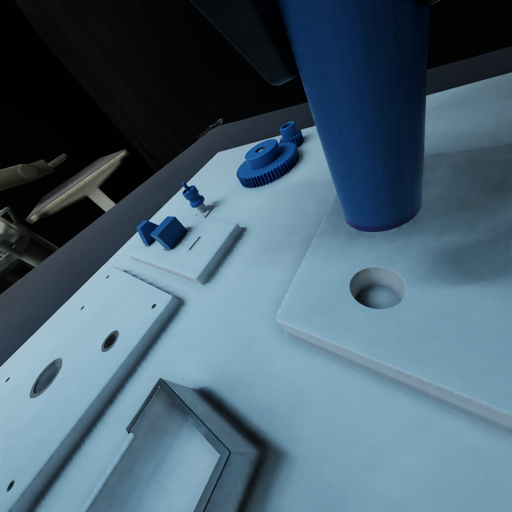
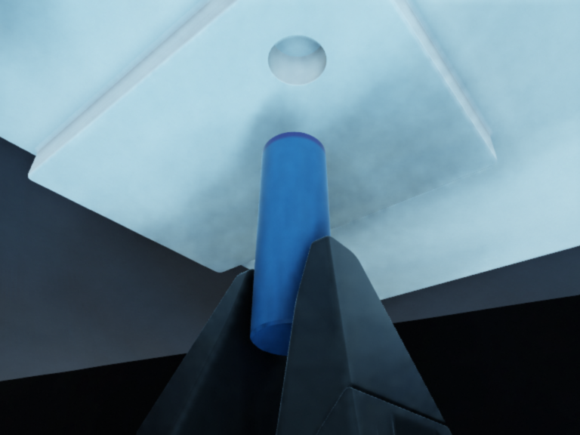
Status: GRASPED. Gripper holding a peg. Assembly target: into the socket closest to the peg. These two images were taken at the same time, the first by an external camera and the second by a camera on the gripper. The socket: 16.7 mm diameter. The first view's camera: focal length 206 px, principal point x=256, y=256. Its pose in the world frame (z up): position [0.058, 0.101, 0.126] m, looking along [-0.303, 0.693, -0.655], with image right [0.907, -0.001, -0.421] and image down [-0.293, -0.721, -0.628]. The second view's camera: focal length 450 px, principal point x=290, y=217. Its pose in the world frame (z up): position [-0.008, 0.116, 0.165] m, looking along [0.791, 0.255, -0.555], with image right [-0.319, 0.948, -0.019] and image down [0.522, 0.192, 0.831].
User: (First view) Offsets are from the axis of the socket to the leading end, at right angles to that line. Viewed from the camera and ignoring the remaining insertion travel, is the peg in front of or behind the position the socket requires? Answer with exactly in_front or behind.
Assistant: behind

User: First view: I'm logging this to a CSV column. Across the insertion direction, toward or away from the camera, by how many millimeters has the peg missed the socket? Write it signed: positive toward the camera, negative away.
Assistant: -1
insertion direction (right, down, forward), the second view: [0.02, -0.83, 0.56]
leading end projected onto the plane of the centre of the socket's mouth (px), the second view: x=295, y=67
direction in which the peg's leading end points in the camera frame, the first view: [0.49, 0.59, 0.64]
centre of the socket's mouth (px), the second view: x=297, y=61
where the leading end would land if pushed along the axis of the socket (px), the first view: x=382, y=284
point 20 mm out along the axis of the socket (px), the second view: x=296, y=110
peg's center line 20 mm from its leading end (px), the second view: x=293, y=217
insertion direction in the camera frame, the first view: [0.42, 0.63, 0.65]
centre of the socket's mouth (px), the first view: x=376, y=286

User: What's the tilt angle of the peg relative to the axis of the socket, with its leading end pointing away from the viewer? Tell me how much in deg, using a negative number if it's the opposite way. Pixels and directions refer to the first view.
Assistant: 2

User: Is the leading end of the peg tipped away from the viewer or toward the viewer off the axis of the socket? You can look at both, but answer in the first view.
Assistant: away
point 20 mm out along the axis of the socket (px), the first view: x=373, y=249
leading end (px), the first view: x=379, y=208
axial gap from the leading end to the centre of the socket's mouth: 34 mm
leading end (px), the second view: x=293, y=154

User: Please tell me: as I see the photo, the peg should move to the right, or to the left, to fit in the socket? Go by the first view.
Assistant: To the left

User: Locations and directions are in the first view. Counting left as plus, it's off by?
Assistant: -2 mm

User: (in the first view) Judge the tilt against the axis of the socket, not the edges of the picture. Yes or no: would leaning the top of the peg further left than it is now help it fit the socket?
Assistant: no

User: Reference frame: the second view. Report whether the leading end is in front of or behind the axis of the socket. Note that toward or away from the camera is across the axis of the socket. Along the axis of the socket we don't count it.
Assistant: behind

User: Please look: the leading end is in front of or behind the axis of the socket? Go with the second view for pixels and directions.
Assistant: behind

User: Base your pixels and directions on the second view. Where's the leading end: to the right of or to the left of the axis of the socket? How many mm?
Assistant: 0 mm
